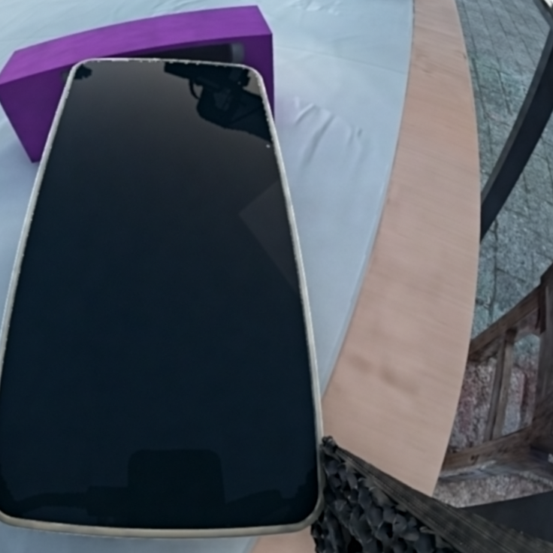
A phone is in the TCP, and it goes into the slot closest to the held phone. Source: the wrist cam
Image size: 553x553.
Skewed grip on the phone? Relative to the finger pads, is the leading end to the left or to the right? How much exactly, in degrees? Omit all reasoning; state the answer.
Right, 1 degree
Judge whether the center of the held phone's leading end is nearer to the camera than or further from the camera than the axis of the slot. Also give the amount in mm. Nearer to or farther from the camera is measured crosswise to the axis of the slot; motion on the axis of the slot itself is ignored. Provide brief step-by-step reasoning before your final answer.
Leading end at (166, 67), slot at (150, 64)
Gap along the axis ≈ 22.1 mm
Pushed straight in, it lands at (167, 47)
Its miss has a component of 17.5 px nearer to the camera
Scale that way ≈ 1.79 px/mm
Offset = 17.5 / 1.79 = 9.8 mm
So: Nearer, 9.8 mm
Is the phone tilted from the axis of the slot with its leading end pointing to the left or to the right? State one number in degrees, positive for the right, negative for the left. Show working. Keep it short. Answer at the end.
Leading end at (166, 67)
50 mm back along its center line: (163, 141)
If it were straight, that would be at (165, 133)
The difference has a component of 0.9 px to the left
At about 2.94 px/mm, that's 0.9 / 2.94 = 0.3 mm
Its rear end leans asin(0.3 / 50) = 0° that way
So: 0
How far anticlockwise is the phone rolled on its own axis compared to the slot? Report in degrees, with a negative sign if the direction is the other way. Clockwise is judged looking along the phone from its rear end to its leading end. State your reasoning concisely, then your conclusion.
Across its leading end, its midline runs from (85, 67) to (248, 74)
Matched to the slot, that would run from (88, 81) to (249, 59)
So it's rolled about 13° clockwise
So: -13
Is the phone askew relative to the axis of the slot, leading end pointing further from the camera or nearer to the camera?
Nearer
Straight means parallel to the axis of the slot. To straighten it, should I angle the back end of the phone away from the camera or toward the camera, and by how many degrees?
Toward the camera, 4 degrees
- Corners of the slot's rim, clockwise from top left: (69, 70), (232, 43), (234, 63), (76, 88)
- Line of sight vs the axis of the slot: 27 degrees
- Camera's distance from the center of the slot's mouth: 20.9 cm
